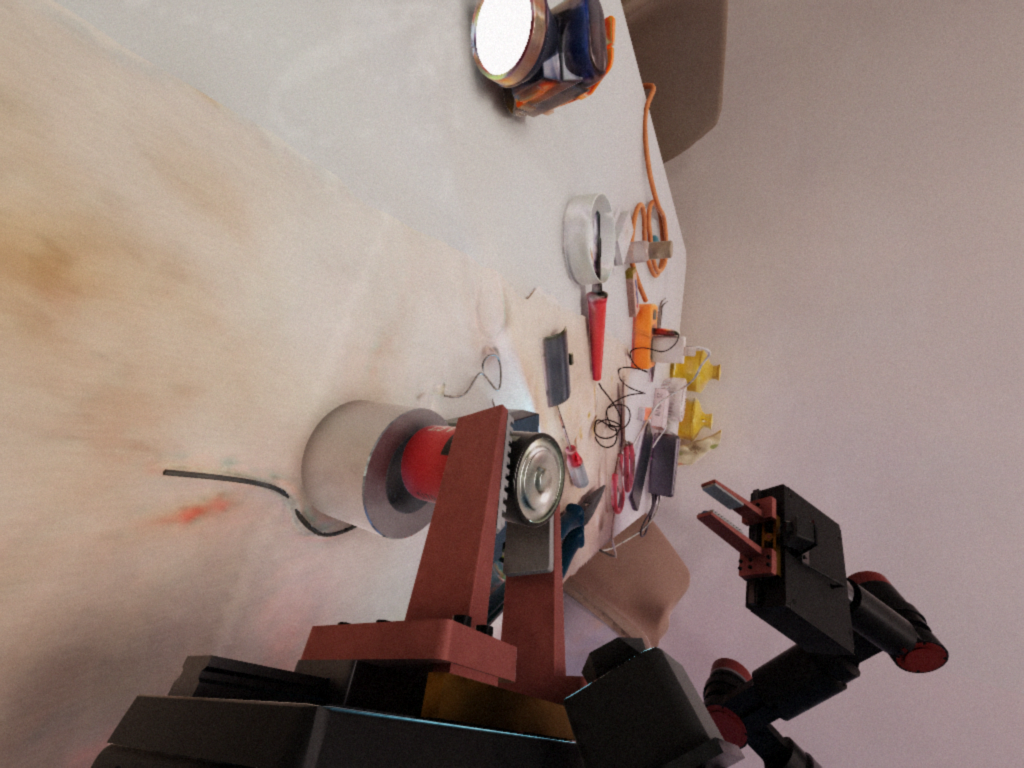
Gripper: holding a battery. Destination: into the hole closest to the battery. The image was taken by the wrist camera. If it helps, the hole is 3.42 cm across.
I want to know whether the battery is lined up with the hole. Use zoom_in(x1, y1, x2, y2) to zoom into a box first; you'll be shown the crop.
zoom_in(340, 320, 610, 590)
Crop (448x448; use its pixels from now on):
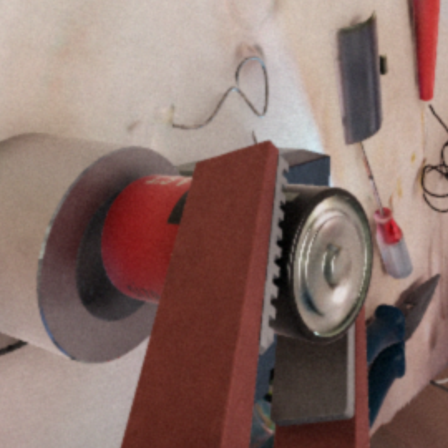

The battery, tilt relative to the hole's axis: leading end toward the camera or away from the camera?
away

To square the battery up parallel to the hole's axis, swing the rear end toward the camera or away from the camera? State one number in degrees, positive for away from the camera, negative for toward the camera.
10

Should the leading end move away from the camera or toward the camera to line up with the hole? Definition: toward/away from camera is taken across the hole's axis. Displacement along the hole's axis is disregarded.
toward

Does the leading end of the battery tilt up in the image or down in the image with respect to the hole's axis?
down

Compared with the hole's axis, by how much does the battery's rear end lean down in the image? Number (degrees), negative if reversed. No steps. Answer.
-2

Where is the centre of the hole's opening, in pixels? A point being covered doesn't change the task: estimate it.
(126,253)

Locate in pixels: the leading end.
(150,235)

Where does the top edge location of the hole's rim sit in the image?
(145,188)

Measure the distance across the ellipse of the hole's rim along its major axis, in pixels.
138 px

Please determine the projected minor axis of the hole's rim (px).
88 px

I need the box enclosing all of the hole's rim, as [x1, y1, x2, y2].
[75, 187, 170, 321]

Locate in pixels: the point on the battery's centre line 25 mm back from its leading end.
(220,246)

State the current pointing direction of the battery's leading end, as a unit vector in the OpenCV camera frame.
[-0.79, 0.02, 0.62]

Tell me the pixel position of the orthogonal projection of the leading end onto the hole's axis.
(140,256)

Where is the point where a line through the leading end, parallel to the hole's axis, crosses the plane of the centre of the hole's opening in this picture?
(137,232)
